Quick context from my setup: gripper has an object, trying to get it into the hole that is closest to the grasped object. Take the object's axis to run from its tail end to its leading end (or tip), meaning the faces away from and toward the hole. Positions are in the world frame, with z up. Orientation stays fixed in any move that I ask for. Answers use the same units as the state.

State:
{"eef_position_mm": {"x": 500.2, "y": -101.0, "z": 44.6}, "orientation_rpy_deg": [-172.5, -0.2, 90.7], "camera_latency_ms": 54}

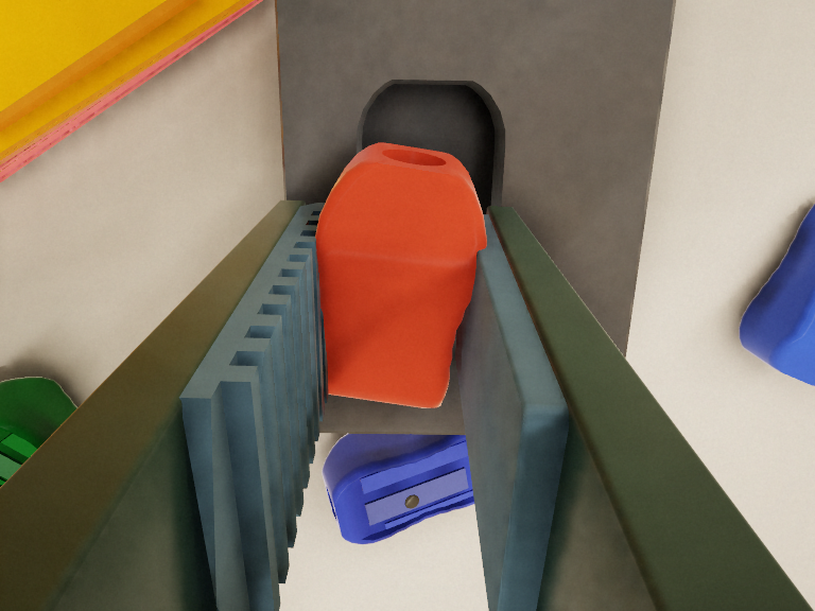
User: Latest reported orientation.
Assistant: [-172.5, -0.2, 90.7]
